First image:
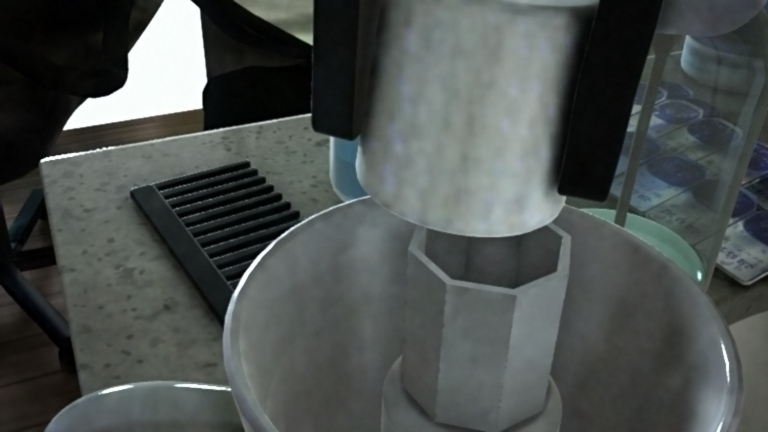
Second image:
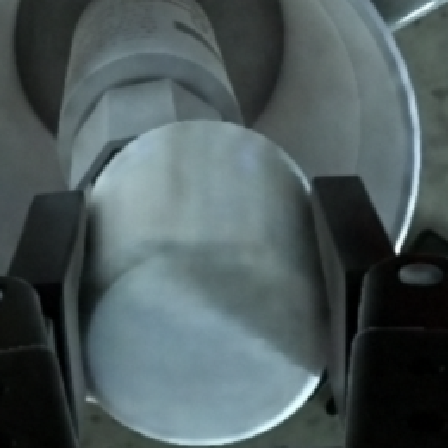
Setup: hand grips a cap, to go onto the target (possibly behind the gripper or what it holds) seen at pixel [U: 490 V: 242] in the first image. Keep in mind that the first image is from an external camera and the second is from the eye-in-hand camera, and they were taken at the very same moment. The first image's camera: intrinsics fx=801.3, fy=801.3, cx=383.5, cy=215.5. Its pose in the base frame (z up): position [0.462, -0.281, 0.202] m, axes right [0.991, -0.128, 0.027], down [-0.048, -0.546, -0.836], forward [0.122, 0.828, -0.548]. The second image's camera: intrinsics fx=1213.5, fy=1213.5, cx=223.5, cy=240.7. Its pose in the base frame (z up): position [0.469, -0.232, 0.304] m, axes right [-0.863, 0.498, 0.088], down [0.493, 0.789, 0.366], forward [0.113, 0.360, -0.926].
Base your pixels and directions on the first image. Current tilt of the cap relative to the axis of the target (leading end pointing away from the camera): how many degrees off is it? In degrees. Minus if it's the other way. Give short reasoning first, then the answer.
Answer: Leading end at (457, 189)
30 mm back along its center line: (492, 8)
If it were straight, that would be at (473, 11)
The difference has a component of 6.8 px away from the camera
At about 2.25 px/mm, that's 6.8 / 2.25 = 3.0 mm
Its tail end leans asin(3.0 / 30) = 6° that way, so its leading end points toward the camera
Final answer: -6
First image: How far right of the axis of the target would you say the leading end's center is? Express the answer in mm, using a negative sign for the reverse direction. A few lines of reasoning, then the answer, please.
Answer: Leading end at (457, 189), target at (490, 242)
Gap along the axis ≈ 10.7 mm
Pushed straight on, it lands at (453, 242)
Its miss has a component of 37.6 px left
Scale that way ≈ 5.84 px/mm
Offset = 37.6 / 5.84 = 6.4 mm
Final answer: -6.4
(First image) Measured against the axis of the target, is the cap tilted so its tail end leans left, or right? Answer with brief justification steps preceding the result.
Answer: Leading end at (457, 189)
30 mm back along its center line: (492, 8)
If it were straight, that would be at (473, 11)
The difference has a component of 18.3 px right
At about 6.9 px/mm, that's 18.3 / 6.9 = 2.7 mm
Its tail end leans asin(2.7 / 30) = 5° that way, so its leading end points left
Final answer: Right
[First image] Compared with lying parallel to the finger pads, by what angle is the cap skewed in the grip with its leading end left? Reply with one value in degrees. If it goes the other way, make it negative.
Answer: +1
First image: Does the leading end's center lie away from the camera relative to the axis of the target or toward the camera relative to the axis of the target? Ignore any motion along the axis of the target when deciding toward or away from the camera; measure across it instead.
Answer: Toward
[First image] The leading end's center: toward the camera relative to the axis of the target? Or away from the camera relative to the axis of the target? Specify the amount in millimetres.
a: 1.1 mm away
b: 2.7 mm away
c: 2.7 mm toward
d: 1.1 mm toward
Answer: d
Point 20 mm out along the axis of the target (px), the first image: (503, 139)
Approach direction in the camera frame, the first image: [-0.03, 0.84, 0.55]
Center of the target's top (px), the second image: (159, 213)
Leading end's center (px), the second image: (201, 220)
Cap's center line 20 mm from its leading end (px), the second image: (203, 288)
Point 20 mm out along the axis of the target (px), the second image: (164, 262)
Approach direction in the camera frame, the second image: [-0.09, -0.37, 0.93]
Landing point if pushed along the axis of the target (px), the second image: (196, 197)
